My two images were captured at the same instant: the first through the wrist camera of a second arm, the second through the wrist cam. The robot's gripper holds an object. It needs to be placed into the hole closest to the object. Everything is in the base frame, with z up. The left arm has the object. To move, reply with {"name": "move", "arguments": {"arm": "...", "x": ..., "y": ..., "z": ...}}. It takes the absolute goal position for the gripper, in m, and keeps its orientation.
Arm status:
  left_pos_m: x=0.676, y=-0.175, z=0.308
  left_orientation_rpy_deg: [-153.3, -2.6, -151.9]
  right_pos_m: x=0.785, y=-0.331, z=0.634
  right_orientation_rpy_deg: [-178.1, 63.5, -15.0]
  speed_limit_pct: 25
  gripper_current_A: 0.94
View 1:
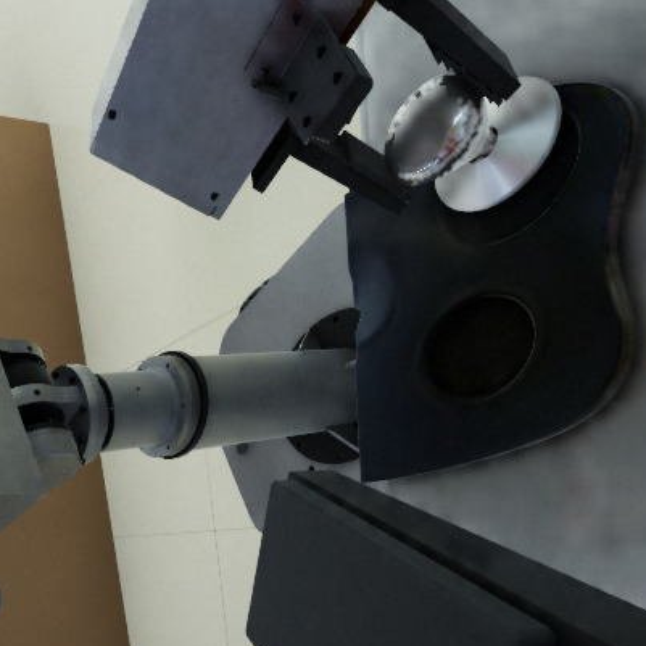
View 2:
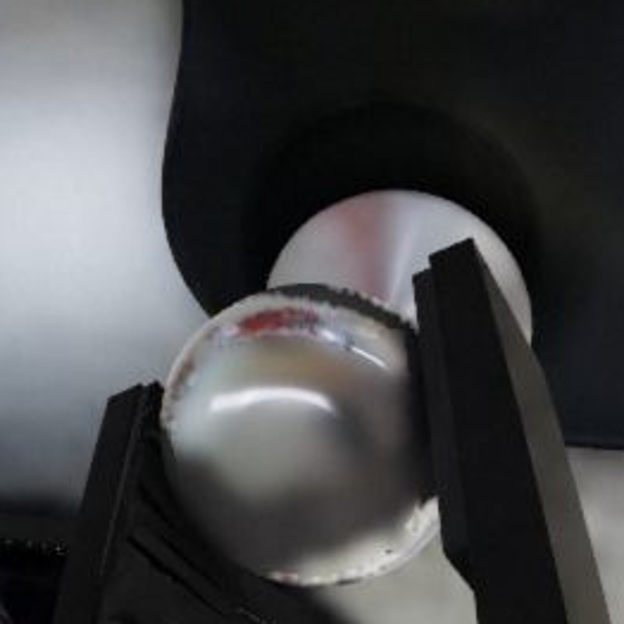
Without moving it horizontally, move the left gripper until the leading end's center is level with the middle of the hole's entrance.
{"name": "move", "arguments": {"arm": "left", "x": 0.676, "y": -0.175, "z": 0.303}}
